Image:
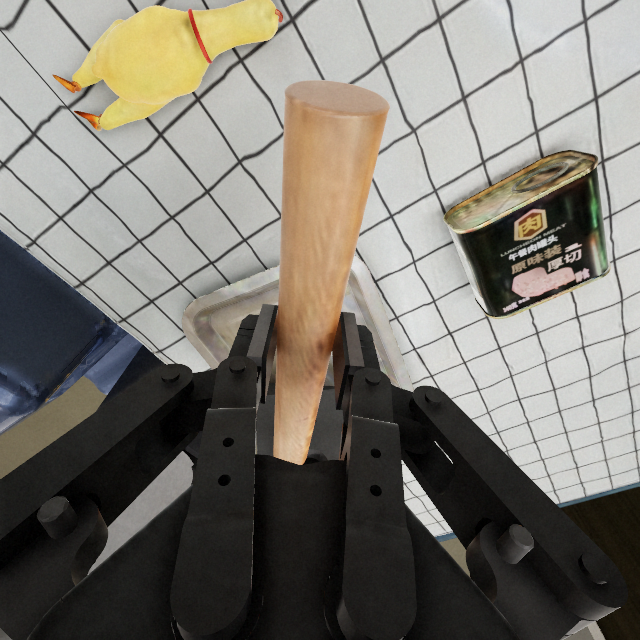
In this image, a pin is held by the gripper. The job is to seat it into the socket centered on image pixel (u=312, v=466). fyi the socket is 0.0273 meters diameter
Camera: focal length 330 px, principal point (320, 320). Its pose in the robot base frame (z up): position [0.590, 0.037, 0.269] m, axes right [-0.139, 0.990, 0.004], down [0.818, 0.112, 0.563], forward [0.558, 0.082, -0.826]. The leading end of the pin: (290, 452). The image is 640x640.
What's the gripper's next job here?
Shift the pin 19.4 mm right and 0.8 mm towards the camera. Then guide it straight in.
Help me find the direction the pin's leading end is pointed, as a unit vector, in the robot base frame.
[0.97, 0.02, -0.25]
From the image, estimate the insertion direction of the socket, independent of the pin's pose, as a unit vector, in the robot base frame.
[0.97, 0.00, -0.24]
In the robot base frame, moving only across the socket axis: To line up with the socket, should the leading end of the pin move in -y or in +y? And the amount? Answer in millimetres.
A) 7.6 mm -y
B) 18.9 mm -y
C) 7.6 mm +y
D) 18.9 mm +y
D
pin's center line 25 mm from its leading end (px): (292, 439)
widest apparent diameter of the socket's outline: 36 px
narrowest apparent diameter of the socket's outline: 34 px
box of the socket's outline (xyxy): [295, 449, 329, 485]
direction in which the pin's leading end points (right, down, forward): [-0.11, 0.66, 0.75]
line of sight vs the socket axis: 18.8°
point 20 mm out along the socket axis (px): (315, 457)
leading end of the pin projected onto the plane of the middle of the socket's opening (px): (289, 458)
